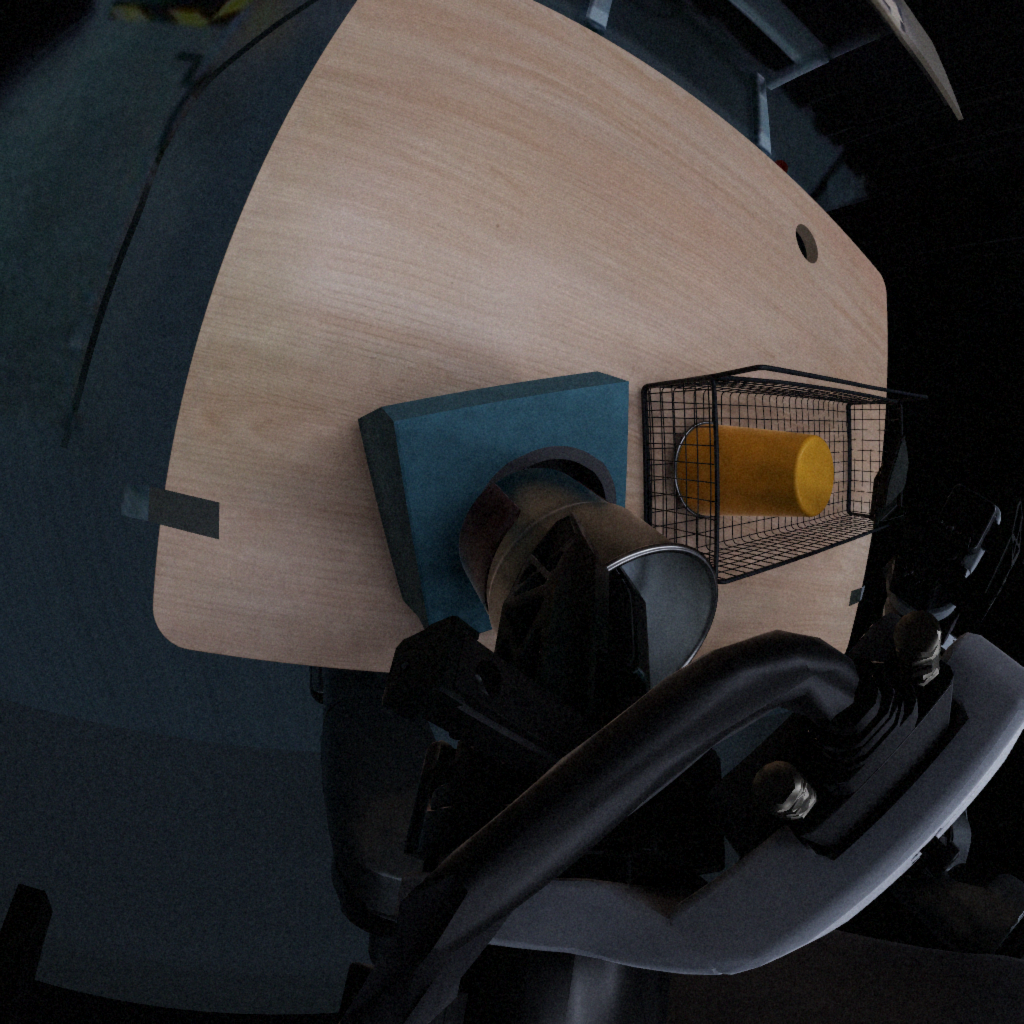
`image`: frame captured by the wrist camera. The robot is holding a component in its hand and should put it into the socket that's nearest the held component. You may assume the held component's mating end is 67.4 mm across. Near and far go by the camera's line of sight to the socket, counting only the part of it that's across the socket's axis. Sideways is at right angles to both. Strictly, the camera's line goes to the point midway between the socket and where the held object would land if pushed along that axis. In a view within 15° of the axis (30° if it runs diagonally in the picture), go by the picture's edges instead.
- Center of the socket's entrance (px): (547, 524)
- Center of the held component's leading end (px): (526, 532)
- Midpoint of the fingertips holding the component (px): (582, 530)
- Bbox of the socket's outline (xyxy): [481, 459, 606, 585]
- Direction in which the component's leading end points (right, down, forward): [-0.39, -0.43, 0.82]
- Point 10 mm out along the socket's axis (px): (556, 533)
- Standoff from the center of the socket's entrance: 19 mm
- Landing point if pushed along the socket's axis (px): (509, 515)
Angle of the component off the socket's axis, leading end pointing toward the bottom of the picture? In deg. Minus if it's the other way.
-2.1
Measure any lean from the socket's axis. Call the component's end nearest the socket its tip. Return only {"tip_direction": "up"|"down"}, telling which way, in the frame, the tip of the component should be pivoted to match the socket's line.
{"tip_direction": "down"}
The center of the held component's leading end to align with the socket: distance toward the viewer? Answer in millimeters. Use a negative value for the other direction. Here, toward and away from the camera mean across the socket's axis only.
-21
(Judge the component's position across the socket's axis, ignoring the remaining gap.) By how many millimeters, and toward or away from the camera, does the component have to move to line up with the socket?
21 mm away from the camera.
